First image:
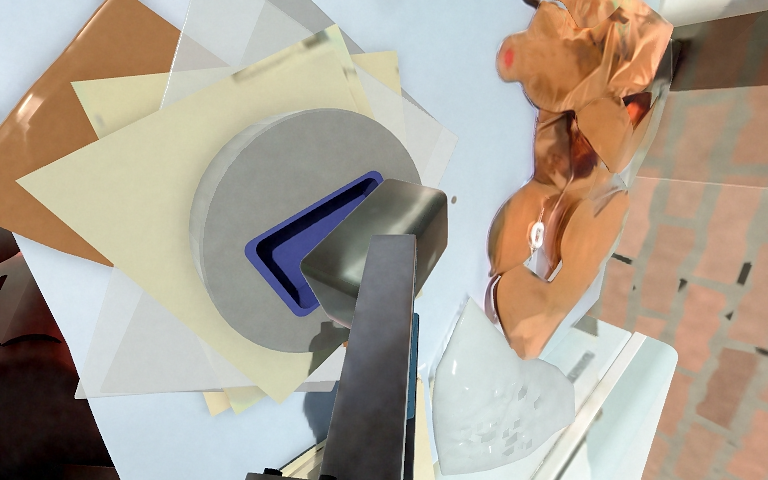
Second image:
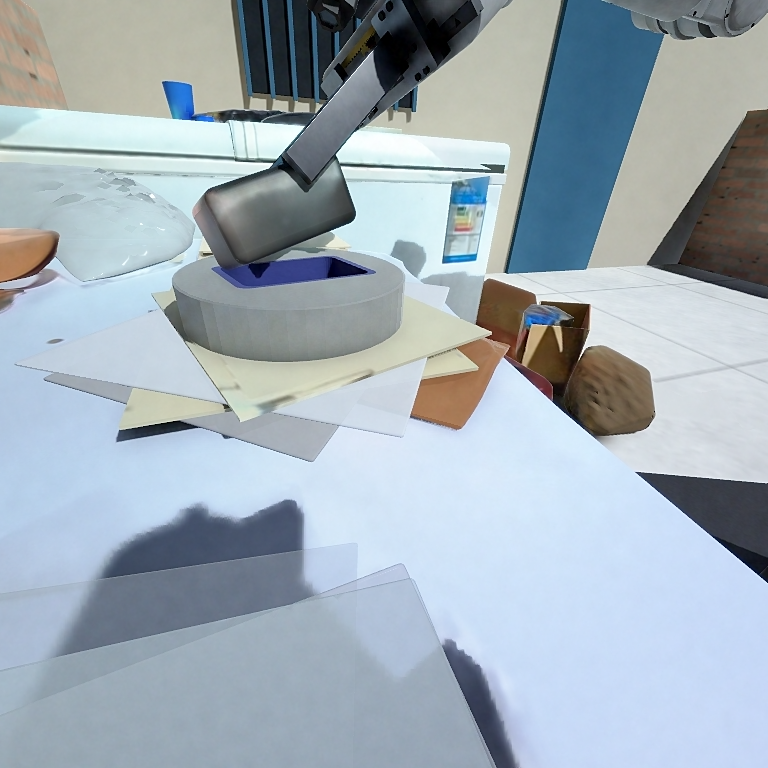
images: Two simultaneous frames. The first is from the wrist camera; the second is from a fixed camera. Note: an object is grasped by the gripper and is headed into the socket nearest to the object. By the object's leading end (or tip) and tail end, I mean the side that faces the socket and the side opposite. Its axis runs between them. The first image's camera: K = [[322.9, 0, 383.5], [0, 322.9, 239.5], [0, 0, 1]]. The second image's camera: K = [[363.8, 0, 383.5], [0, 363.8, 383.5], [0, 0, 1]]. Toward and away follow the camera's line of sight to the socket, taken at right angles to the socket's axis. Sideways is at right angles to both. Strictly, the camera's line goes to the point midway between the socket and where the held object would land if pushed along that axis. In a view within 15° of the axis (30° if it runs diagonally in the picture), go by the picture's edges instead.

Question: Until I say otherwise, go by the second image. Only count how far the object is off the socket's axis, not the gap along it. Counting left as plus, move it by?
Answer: -2 mm

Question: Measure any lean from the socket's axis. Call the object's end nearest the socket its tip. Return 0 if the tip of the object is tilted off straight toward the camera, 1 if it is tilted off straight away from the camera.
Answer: 0

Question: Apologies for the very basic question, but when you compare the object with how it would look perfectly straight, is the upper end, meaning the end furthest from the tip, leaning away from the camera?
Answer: Yes

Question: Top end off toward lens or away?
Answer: away

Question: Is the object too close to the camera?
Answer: Yes.

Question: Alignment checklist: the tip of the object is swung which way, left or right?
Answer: right

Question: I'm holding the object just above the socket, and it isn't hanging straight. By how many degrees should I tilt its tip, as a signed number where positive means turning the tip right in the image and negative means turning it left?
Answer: -20°

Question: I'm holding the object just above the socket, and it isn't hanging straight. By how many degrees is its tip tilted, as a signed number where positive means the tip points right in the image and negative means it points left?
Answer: 20°
